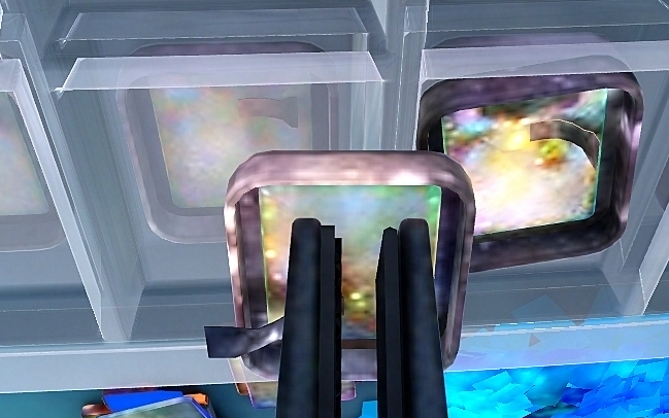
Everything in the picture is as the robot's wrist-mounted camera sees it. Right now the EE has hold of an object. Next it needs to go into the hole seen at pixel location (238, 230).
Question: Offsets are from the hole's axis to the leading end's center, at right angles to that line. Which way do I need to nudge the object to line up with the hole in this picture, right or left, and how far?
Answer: Left, 19.5 mm

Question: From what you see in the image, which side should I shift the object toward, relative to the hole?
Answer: The left

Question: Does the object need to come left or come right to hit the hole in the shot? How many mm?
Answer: Left, 19.5 mm

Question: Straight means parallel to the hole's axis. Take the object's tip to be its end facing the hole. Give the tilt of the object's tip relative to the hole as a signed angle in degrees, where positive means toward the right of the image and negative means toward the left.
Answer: +3°

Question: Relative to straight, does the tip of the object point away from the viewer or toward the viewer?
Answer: away

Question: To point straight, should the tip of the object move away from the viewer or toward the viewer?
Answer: toward
